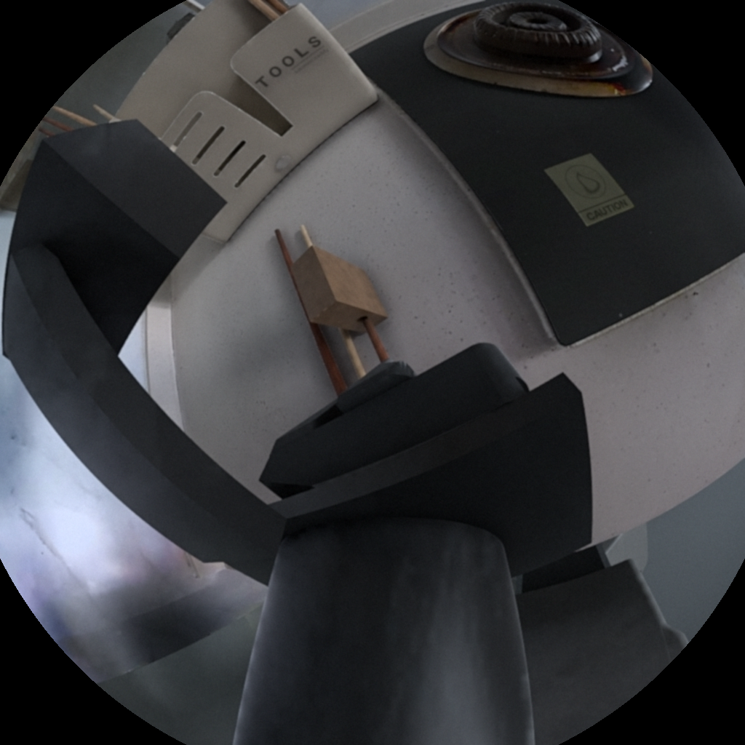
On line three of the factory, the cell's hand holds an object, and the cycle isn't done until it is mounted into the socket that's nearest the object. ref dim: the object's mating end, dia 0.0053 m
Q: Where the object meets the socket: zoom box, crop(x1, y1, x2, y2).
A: crop(320, 280, 420, 380)
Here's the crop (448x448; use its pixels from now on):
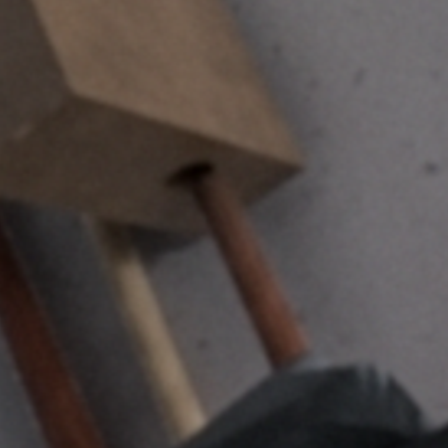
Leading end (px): (206, 181)
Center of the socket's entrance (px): (188, 178)
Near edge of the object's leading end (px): (203, 174)
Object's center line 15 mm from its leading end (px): (255, 285)
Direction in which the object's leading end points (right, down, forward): [-0.40, -0.89, 0.24]
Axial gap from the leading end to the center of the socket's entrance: 0.8 mm
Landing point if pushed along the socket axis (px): (204, 176)
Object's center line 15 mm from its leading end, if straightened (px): (254, 285)

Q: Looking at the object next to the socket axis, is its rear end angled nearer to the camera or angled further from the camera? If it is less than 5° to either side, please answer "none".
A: none

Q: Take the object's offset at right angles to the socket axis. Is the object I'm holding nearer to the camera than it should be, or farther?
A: It's farther than it should be.

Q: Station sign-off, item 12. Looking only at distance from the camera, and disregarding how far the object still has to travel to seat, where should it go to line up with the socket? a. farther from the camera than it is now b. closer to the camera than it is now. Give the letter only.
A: b
